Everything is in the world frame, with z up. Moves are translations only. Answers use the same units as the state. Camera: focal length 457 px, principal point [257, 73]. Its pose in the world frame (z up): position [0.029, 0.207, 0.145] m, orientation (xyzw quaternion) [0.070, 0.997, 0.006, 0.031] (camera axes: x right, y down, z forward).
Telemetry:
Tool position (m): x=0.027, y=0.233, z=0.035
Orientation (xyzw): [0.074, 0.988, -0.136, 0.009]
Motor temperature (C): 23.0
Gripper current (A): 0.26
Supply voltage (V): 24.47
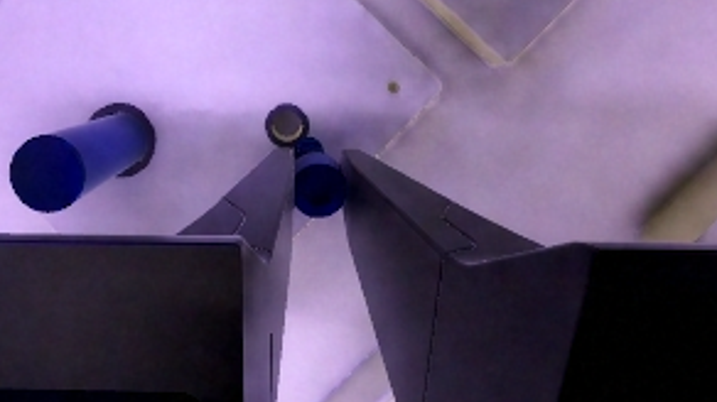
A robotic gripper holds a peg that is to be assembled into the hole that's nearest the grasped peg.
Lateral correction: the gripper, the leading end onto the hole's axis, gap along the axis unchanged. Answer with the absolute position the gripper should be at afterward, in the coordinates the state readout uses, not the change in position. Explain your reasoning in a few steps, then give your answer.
Now at x=0.027, y=0.233, z=0.035
Move by x=0.005, y=-0.007, z=0.000
x: 0.027 + 0.005 = 0.032
y: 0.233 - 0.007 = 0.226
z: 0.035 + 0.000 = 0.035
So: x=0.032, y=0.226, z=0.035

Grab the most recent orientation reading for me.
[0.074, 0.988, -0.136, 0.009]
